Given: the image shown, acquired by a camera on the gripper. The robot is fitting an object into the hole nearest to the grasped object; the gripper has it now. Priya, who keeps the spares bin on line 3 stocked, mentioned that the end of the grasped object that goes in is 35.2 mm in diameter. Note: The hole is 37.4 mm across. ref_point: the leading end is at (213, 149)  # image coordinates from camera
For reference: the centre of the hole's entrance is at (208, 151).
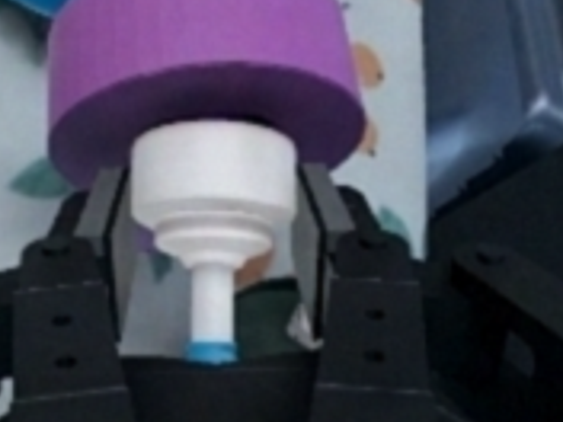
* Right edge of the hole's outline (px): (289, 143)
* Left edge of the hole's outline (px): (127, 159)
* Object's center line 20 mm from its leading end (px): (213, 240)
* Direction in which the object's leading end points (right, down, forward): [0.02, -0.97, 0.23]
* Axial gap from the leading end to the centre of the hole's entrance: 4 mm
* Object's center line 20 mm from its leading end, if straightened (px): (222, 236)
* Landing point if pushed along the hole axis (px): (212, 132)
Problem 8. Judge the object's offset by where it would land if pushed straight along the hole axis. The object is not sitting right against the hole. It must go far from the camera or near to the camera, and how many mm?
Far from the camera, by 9 mm.
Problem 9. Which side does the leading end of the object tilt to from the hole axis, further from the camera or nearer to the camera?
Nearer
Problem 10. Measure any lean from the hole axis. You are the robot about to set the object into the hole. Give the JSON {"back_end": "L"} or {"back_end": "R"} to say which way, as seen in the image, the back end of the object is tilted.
{"back_end": "L"}
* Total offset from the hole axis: 9 mm
